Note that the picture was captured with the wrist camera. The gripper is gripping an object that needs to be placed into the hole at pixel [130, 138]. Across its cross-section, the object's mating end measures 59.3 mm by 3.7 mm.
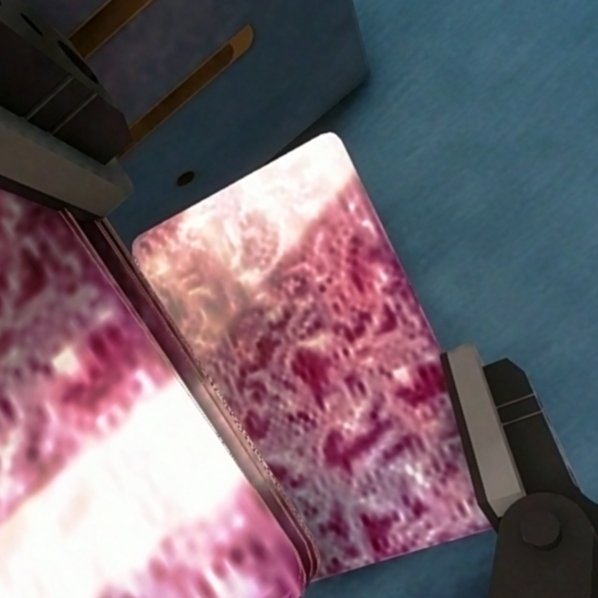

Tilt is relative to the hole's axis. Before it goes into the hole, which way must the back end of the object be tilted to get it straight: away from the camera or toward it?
The back end must be tilted 12° toward the camera.
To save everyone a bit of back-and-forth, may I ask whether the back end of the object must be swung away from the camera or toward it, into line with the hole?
Toward
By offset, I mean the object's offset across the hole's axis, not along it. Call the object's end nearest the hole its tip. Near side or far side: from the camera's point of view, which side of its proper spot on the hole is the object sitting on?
Far side
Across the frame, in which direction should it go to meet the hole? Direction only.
left
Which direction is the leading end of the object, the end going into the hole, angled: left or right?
right
